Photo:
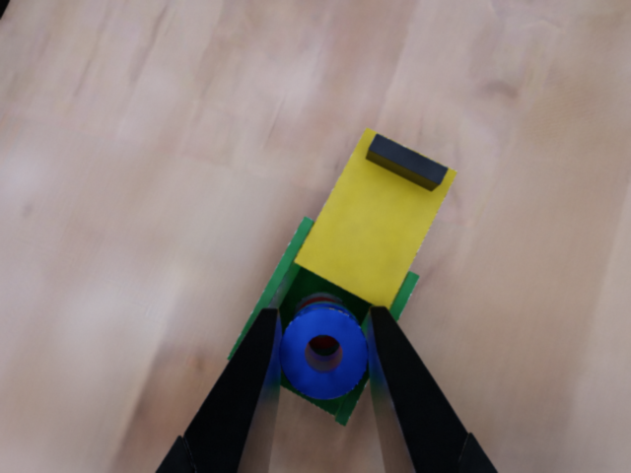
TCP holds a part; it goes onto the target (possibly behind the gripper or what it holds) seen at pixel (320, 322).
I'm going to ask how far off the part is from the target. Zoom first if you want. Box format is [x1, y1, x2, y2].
[260, 240, 410, 390]
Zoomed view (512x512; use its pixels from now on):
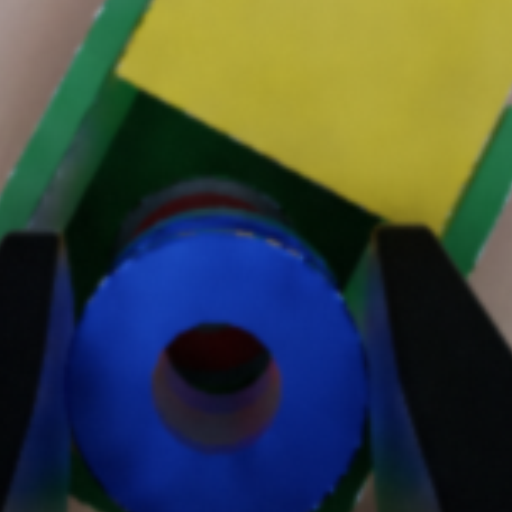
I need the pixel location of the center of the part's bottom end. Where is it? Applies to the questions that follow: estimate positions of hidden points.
(219, 338)
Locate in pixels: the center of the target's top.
(207, 281)
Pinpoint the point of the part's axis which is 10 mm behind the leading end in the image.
(217, 372)
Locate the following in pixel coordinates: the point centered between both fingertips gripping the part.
(217, 259)
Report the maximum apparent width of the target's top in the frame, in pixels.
214 px
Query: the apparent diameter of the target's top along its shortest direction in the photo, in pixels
207 px
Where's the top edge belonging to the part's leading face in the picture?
(219, 206)
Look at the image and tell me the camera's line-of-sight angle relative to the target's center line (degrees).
7°
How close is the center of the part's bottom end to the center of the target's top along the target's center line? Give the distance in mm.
Can't tell exactly from nearly end-on: about 14 to 27 mm. A side view would settle it.
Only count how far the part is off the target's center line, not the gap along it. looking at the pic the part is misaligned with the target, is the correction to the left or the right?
to the left
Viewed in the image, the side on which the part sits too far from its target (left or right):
Right
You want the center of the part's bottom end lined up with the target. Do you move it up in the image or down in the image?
up
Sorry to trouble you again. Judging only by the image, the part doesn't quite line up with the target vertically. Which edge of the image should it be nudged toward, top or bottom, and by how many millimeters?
Top, 2.3 mm
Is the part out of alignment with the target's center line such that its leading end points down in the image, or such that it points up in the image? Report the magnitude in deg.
up, 4°
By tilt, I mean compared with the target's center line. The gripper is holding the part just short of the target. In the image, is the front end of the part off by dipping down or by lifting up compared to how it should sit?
up
